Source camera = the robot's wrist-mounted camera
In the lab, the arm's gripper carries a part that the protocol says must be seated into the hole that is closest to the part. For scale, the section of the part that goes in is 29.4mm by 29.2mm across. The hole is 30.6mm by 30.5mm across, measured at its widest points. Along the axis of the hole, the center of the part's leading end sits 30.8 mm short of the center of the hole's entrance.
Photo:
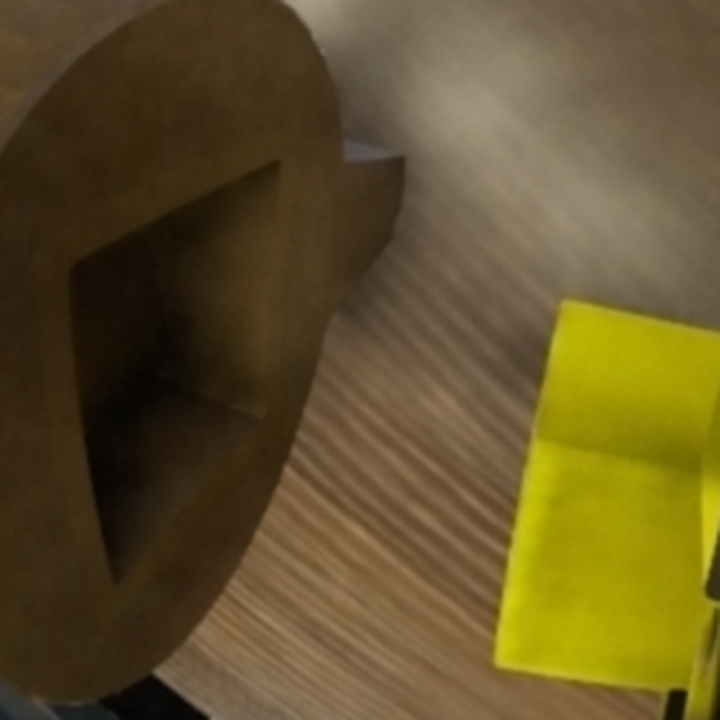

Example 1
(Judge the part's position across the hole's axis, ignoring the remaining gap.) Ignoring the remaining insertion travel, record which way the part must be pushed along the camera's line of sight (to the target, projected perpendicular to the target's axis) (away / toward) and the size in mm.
Toward, 18 mm
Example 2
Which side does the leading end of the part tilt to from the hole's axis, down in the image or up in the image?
Down
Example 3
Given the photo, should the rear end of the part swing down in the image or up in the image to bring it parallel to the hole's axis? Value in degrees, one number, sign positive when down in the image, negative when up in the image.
5
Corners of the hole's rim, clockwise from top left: [65, 267], [281, 157], [267, 417], [114, 589]
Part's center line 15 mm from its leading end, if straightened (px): [661, 514]
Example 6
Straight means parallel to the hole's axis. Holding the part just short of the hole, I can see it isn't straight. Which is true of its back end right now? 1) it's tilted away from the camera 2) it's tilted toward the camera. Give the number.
1
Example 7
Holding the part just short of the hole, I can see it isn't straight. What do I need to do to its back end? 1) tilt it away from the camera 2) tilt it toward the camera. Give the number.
2
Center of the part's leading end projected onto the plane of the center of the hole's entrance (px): [265, 388]
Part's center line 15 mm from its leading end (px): [662, 503]
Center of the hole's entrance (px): [188, 362]
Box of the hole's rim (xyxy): [65, 157, 281, 589]
